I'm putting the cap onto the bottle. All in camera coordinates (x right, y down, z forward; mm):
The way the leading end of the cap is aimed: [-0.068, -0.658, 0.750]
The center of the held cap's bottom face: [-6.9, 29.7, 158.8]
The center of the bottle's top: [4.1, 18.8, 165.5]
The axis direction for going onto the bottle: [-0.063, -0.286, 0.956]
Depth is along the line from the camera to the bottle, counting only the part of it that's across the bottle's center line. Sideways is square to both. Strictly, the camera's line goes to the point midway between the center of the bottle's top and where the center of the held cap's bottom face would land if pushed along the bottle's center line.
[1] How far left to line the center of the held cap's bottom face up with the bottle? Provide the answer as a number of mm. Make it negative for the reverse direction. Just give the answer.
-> -12.5

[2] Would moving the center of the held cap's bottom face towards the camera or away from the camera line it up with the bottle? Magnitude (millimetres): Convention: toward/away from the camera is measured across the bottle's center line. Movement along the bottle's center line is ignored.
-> 7.1 mm towards

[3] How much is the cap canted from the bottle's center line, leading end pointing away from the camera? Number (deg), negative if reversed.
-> -24
